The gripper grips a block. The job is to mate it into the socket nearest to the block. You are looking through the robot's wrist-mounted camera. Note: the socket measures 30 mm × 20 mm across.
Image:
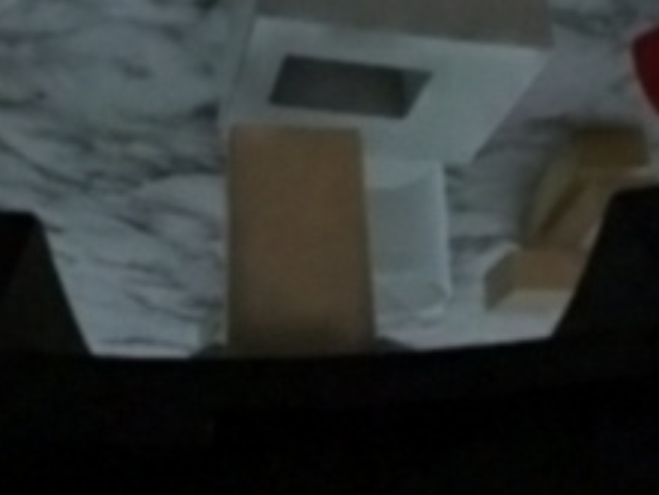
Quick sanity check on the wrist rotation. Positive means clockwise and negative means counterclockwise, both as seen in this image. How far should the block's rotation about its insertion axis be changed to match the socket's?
5°
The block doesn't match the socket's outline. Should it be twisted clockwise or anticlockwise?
clockwise
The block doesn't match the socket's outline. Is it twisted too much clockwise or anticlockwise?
anticlockwise
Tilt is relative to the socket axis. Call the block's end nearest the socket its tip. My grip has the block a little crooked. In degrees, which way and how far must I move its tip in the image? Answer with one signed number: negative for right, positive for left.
-3°
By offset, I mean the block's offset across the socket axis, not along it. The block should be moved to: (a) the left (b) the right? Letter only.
b
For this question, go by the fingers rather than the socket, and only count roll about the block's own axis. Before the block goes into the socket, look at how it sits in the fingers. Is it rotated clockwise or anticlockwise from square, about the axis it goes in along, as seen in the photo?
It's rotated clockwise from square.
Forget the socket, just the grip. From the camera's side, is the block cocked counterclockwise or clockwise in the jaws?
clockwise
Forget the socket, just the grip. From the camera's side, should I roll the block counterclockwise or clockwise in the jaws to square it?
counterclockwise
